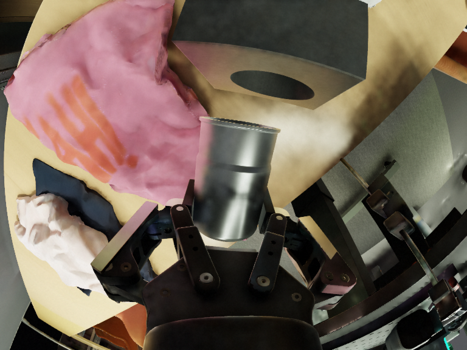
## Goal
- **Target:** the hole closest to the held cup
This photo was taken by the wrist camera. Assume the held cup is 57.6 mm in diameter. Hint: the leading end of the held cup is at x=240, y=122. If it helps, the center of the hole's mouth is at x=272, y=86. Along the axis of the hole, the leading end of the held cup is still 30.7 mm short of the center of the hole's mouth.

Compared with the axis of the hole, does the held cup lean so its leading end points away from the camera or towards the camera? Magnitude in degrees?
towards, 7 degrees
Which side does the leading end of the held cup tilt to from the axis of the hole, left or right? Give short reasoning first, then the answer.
Leading end at x=240, y=122
50 mm back along its center line: x=229, y=188
If it were straight, that would be at x=225, y=189
The difference has a component of 3.5 px right
At about 1.34 px/mm, that's 3.5 / 1.34 = 2.6 mm
Its back end leans asin(2.6 / 50) = 3° that way, so its leading end points left
So: left
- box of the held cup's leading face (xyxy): [199, 116, 280, 129]
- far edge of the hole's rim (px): x=268, y=95
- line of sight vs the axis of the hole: 74 degrees
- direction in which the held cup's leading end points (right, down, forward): [0.15, -0.95, -0.29]
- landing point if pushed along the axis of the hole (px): x=249, y=81
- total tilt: 8 degrees
